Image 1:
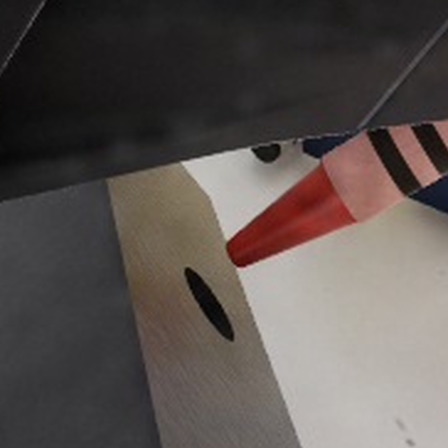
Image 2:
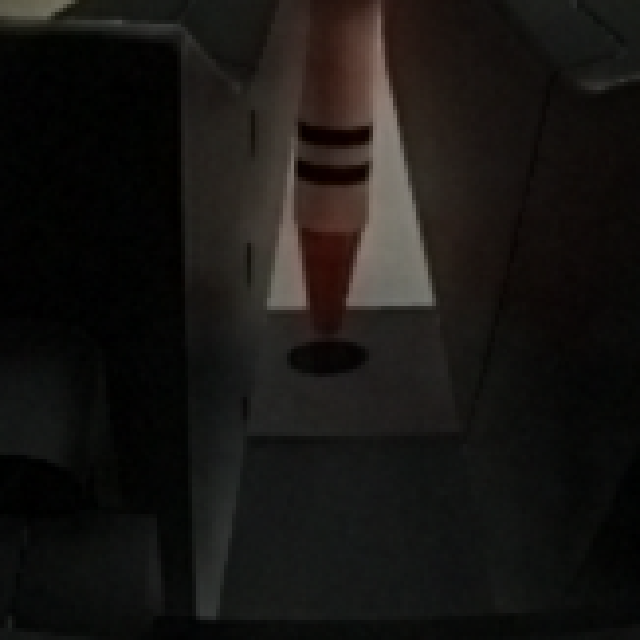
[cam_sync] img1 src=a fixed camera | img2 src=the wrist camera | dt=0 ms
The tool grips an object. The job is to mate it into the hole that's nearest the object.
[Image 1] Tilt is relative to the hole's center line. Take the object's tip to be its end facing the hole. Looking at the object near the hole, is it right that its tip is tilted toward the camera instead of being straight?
No

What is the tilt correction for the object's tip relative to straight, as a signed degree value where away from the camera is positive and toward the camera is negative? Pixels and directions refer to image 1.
-4.6°

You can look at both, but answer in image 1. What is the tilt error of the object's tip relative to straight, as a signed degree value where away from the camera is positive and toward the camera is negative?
+4.6°

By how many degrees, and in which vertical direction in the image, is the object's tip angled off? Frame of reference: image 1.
2.9° up

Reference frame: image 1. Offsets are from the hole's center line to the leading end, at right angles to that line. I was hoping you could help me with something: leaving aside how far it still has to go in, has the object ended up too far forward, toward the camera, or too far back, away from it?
forward

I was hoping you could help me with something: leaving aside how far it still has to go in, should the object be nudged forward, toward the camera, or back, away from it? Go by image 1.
back

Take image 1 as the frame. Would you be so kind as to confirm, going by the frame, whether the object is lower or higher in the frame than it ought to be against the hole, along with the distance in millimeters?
Higher, 2.8 mm
